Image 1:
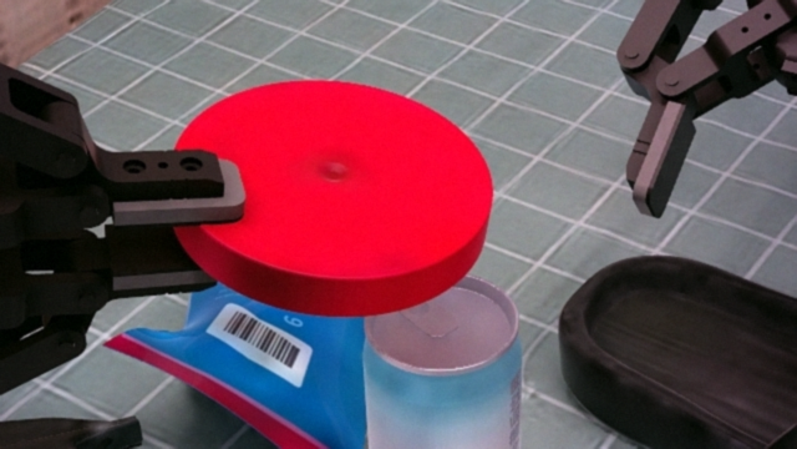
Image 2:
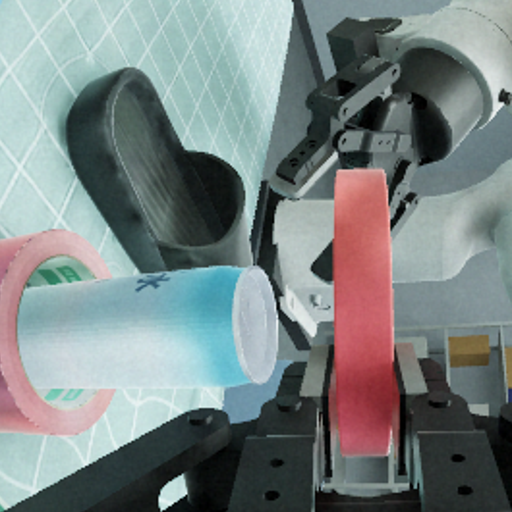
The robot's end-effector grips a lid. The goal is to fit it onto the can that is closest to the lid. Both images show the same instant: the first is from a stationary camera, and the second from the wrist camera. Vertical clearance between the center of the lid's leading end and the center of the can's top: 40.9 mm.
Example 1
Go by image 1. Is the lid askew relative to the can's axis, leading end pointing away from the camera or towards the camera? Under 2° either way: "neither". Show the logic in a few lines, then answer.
Leading end at (329, 210)
10 mm back along its center line: (332, 184)
If it were straight, that would be at (327, 183)
The difference has a component of 1.0 px towards the camera
At about 1.9 px/mm, that's 1.0 / 1.9 = 0.5 mm
Its rear end leans asin(0.5 / 10) = 3° that way, so its leading end points away from the camera
=> Away
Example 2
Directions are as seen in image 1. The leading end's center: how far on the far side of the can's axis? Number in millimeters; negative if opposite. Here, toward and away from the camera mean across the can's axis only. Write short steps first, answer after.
Image 1: leading end at (329, 210), can at (441, 318)
Image 2: leading end at (341, 313), can at (260, 324)
Let g be the gap along the axis, d the offset away from image 1's camera, and s the offset to the right in image 1
s ≈ -33.3 mm
In image 1 it looks 33.9 mm out along the axis: 0.77 g + 0.64 d + 0.03 s = 33.9
In image 2 it looks -2.4 mm across the axis (down is positive): -1.0 d - 0.09 s = -2.4
Solving: g = 40.8 mm, d = 5.4 mm
=> 5.4
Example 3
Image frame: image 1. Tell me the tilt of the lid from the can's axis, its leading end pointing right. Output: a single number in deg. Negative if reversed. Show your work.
Leading end at (329, 210)
10 mm back along its center line: (332, 184)
If it were straight, that would be at (327, 183)
The difference has a component of 4.9 px right
At about 3.32 px/mm, that's 4.9 / 3.32 = 1.5 mm
Its rear end leans asin(1.5 / 10) = 9° that way, so its leading end points left
=> -9
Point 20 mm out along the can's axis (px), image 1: (440, 269)
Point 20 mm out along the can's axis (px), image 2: (306, 322)
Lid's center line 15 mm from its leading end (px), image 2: (385, 312)
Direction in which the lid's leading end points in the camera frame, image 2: [-1.00, 0.02, 0.03]
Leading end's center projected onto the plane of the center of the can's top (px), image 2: (229, 320)
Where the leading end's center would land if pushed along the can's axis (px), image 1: (337, 313)
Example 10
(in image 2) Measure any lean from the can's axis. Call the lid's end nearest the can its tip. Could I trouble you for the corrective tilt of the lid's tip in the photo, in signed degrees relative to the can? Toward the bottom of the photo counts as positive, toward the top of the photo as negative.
+2°
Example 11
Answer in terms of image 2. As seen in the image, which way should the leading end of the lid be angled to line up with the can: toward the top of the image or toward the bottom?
bottom
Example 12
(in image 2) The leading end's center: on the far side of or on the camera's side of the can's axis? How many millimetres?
Camera's side, 33.6 mm
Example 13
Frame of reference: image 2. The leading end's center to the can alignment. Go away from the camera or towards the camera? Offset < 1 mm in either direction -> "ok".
Away
